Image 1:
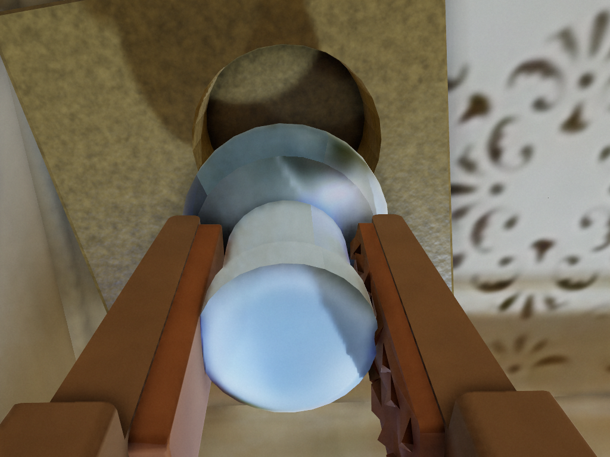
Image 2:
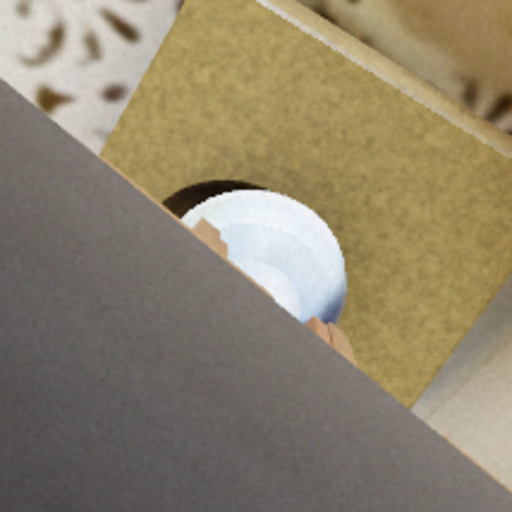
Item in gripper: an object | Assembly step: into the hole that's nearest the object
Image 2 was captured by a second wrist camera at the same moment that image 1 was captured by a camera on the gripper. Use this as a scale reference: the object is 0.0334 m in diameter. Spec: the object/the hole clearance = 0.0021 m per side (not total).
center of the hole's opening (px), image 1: [287, 145]
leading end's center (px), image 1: [286, 221]
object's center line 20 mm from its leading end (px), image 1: [287, 281]
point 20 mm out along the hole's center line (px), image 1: [289, 177]
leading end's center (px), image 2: [252, 279]
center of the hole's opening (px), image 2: [226, 271]
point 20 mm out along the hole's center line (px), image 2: [219, 312]
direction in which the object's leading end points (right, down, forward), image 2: [0.03, -0.39, 0.92]
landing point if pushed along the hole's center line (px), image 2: [256, 243]
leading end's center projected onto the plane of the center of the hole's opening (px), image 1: [284, 185]
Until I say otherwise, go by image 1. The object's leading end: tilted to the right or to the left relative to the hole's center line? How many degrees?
0.4° right
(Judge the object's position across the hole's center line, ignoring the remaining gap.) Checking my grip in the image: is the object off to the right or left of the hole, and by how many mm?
Left, 0.9 mm
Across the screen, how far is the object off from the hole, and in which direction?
0.9 mm to the left
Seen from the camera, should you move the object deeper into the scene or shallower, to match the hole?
Shallower
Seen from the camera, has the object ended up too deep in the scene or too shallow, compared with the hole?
Too deep
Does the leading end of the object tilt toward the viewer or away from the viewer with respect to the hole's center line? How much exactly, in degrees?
0.9° away
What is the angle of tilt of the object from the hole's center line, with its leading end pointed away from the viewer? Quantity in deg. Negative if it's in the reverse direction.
0.9
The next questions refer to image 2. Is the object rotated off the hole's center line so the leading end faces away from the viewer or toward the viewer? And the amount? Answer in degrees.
1.0° toward
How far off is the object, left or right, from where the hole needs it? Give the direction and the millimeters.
5.0 mm right
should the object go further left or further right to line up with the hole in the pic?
further left
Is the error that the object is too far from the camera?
No
